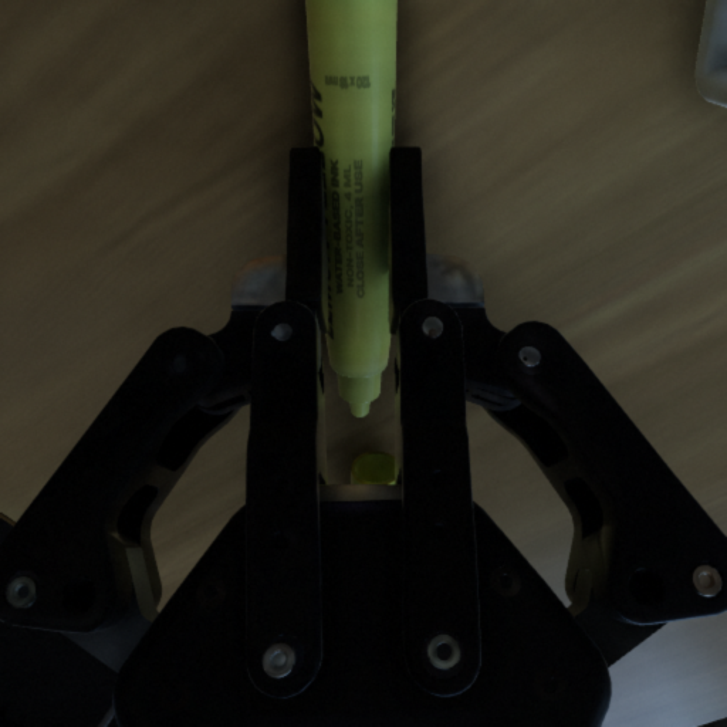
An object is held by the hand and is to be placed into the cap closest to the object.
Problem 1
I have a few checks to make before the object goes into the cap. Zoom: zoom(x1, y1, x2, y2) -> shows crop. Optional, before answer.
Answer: zoom(260, 300, 500, 540)
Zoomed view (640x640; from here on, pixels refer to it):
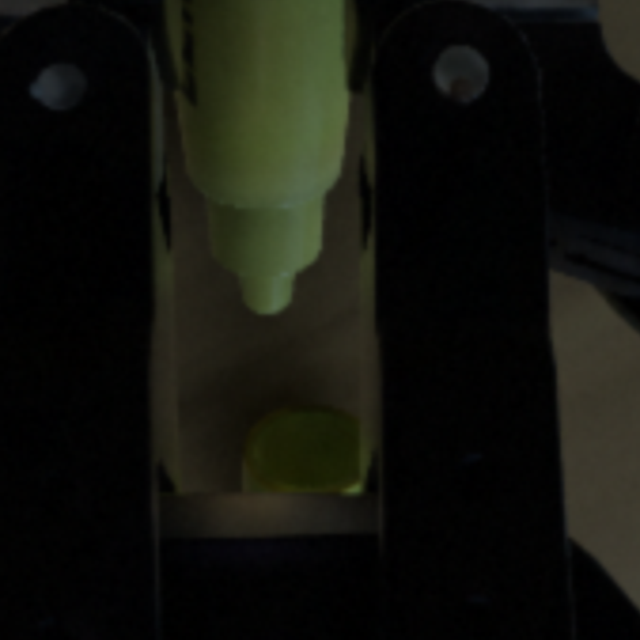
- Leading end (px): x=267, y=313
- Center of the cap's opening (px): x=310, y=448
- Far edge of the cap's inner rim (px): x=308, y=411
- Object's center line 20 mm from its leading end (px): x=264, y=159
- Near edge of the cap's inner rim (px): x=311, y=487
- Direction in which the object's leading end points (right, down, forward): [0.01, 0.84, 0.55]
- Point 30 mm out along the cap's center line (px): x=306, y=240
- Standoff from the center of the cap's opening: 20.4 mm
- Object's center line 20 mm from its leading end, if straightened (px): x=262, y=161
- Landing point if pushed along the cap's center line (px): x=272, y=450
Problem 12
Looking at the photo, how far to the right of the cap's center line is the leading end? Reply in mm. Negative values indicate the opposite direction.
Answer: -4.5
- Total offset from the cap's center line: 4.5 mm
